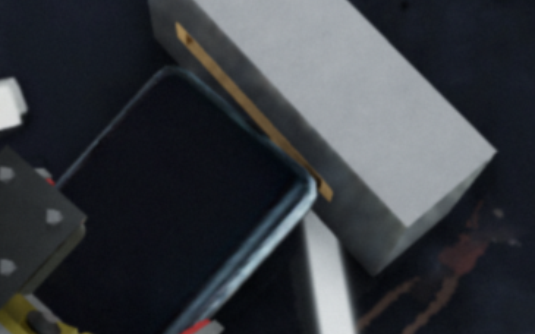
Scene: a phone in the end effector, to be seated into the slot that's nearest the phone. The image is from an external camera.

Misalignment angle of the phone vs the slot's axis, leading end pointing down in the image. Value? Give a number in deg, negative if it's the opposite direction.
-9
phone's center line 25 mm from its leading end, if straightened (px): [196, 163]
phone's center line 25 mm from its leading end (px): [203, 171]

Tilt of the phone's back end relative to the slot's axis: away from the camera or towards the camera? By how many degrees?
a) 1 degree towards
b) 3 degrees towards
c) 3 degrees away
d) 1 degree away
c

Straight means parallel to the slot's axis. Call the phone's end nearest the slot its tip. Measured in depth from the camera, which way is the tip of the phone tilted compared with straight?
Toward the camera
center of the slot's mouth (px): [251, 110]
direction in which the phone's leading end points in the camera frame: [0.67, -0.74, 0.11]

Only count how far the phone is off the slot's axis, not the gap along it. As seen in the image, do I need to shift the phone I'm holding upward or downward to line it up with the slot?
upward

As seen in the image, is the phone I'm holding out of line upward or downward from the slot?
downward
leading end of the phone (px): [248, 122]

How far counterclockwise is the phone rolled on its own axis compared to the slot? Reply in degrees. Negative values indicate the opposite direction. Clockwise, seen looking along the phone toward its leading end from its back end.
-1
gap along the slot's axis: 4.6 mm
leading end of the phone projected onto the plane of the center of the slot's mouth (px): [257, 115]

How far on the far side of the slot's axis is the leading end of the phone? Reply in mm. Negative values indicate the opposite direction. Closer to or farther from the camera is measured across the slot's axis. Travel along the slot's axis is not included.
-2.0

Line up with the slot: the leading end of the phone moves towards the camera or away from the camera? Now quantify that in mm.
2.0 mm away
